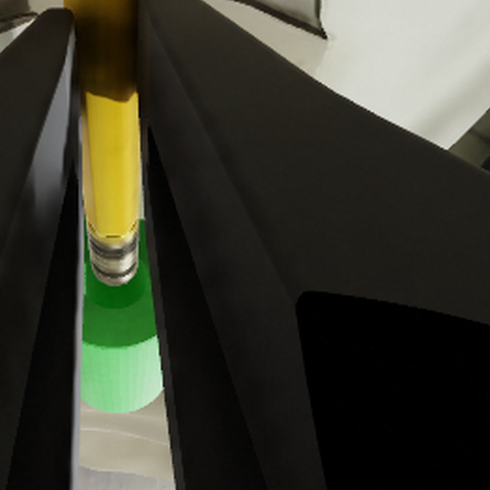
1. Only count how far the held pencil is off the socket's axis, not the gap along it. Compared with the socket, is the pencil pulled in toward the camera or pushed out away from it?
Pulled in
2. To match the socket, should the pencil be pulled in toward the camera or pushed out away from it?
Pushed out
